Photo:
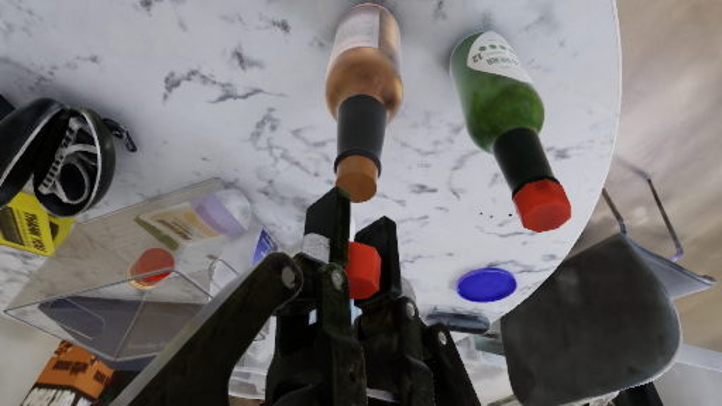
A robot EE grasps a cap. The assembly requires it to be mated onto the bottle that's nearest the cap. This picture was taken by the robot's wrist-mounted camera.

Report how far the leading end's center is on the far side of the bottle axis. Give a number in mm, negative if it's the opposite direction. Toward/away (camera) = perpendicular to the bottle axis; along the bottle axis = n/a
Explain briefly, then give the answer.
Leading end at (351, 256), bottle at (355, 188)
Gap along the axis ≈ 36.7 mm
Pushed straight on, it lands at (356, 194)
Its miss has a component of 6.5 px farther from the camera
Scale that way ≈ 1.51 px/mm
Offset = 6.5 / 1.51 = 4.3 mm
So: +4.3

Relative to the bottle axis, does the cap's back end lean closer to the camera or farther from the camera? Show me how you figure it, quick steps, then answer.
If it were straight, the cap would be seen about 54° from end-on
It's seen about 62° from end-on
Its back end leans 62 - 54 = 8° farther from the camera, so its leading end points closer to the camera
So: Farther

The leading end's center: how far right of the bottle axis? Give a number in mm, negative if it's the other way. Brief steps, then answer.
Leading end at (351, 256), bottle at (355, 188)
Gap along the axis ≈ 36.7 mm
Pushed straight on, it lands at (356, 194)
Its miss has a component of 0.7 px right
Scale that way ≈ 2.09 px/mm
Offset = 0.7 / 2.09 = 0.3 mm
So: +0.3
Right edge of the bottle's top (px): (377, 189)
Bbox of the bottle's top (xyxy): [334, 171, 376, 203]
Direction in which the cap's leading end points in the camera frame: [0.04, -0.80, 0.60]
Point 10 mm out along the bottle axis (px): (354, 203)
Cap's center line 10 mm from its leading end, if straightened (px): (349, 277)
